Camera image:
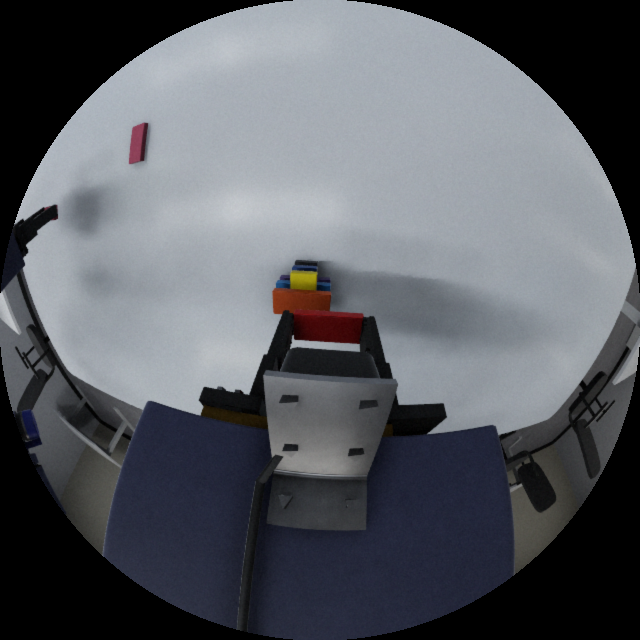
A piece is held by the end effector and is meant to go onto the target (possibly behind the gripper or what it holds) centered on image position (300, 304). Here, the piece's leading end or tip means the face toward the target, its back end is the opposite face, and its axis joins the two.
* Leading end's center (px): [328, 324]
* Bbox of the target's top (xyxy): [271, 290, 331, 318]
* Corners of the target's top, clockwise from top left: [271, 290], [331, 294], [329, 318], [272, 314]
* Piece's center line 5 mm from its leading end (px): [328, 328]
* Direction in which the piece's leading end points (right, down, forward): [0.06, -0.51, 0.86]
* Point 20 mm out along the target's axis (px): [297, 319]
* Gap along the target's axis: 23.8 mm
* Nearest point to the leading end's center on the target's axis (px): [296, 322]
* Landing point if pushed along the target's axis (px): [328, 306]
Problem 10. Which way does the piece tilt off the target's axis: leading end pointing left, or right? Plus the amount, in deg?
Right, 0.5°
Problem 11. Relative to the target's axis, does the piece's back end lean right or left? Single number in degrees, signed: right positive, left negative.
-0.5
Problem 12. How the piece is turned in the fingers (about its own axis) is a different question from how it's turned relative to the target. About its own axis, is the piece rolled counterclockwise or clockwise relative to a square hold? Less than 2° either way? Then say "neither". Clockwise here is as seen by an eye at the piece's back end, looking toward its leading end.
neither
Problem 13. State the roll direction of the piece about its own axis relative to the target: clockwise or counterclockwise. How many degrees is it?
Counterclockwise, 1.1°
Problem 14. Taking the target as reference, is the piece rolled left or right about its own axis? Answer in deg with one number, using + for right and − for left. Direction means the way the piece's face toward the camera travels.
-1.1
